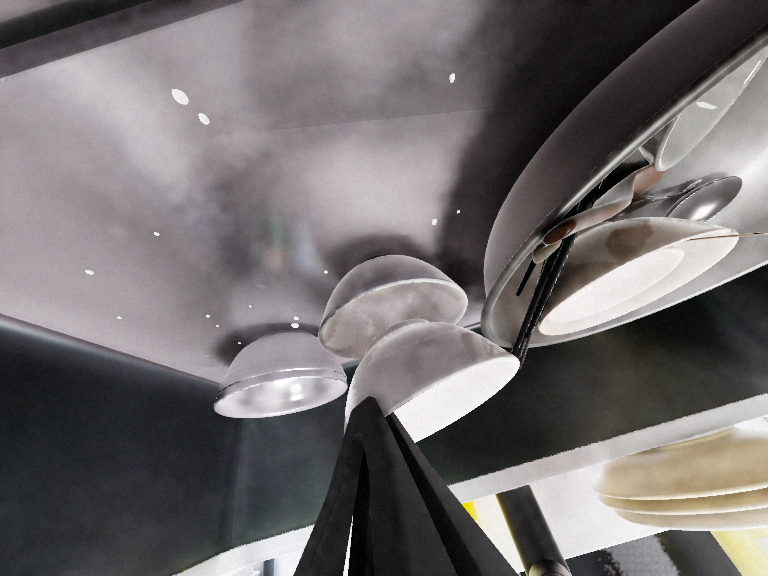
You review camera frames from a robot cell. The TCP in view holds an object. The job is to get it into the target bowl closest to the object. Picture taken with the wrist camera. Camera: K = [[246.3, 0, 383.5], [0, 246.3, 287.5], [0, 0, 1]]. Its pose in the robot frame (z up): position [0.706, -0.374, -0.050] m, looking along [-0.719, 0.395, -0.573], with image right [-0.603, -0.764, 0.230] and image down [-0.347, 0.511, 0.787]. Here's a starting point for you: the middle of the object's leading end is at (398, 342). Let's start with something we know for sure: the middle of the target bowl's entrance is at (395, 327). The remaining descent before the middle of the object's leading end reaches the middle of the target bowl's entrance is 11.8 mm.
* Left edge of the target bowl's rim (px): (326, 348)
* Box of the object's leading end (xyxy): [363, 317, 431, 363]
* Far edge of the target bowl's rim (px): (402, 352)
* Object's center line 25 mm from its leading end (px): (414, 372)
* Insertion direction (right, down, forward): [-0.23, -0.79, 0.57]
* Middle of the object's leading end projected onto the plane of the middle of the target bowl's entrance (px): (394, 328)
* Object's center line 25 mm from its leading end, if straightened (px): (408, 376)
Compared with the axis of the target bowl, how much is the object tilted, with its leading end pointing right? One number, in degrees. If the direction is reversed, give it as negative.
-11
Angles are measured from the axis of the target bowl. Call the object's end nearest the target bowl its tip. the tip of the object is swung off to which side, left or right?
left
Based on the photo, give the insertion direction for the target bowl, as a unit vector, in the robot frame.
[0.00, 0.00, -1.00]
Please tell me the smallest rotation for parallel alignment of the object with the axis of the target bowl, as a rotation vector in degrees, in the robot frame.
[-12, 1, 0]
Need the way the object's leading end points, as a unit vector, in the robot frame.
[0.02, 0.20, -0.98]
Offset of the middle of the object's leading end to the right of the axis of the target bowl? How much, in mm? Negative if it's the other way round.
-0.8
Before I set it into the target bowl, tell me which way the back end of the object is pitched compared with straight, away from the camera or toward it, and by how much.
Toward the camera by 5°
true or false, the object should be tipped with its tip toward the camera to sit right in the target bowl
true
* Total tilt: 12°
